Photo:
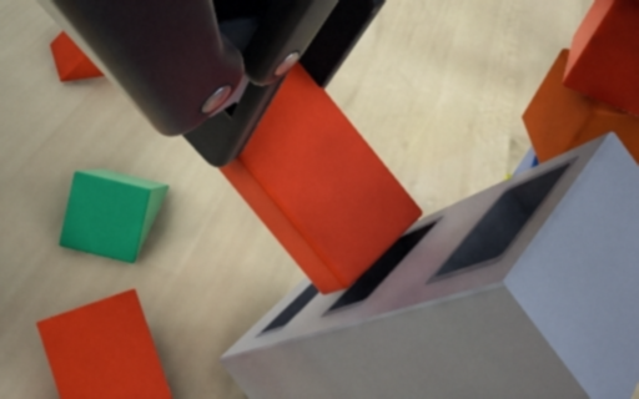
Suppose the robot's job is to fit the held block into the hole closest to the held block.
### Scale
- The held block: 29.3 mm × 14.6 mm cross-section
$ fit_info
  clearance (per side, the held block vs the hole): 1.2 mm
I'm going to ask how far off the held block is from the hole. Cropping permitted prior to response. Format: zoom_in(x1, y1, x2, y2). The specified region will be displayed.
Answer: zoom_in(200, 60, 500, 360)
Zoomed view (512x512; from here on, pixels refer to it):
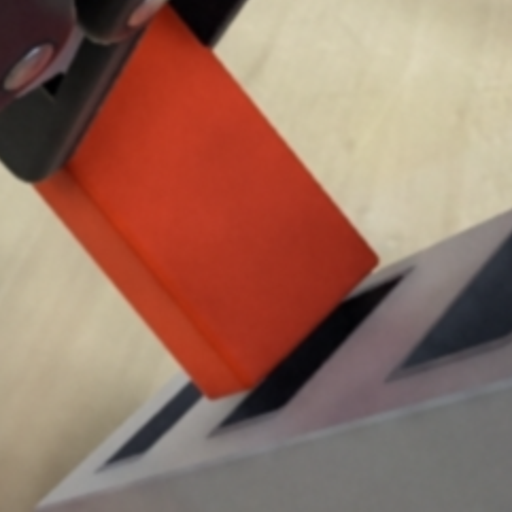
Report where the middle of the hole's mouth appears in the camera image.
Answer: (312, 350)
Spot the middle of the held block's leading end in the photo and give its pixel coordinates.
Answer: (297, 332)
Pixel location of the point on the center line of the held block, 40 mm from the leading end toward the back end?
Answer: (120, 115)
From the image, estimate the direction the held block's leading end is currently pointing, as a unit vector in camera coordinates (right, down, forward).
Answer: [0.63, 0.77, 0.04]
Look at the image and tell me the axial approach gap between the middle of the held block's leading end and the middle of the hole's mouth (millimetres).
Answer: 3.4 mm
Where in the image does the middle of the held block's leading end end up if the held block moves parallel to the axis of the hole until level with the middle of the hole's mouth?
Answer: (311, 351)
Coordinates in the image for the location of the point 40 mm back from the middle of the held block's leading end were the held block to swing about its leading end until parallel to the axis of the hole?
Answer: (126, 110)
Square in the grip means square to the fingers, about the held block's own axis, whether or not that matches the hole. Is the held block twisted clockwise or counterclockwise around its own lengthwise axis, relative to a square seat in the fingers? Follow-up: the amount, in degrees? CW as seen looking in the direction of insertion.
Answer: clockwise, 7°
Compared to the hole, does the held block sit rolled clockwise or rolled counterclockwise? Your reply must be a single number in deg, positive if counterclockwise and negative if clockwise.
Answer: -8
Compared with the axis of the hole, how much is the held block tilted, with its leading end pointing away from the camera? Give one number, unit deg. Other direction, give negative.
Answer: -1
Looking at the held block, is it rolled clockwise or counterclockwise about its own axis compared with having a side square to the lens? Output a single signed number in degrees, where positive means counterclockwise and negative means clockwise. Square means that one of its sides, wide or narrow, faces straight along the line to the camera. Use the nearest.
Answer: +28
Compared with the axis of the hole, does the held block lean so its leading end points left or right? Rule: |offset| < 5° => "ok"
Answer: ok
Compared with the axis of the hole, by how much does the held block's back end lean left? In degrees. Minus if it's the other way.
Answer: +2
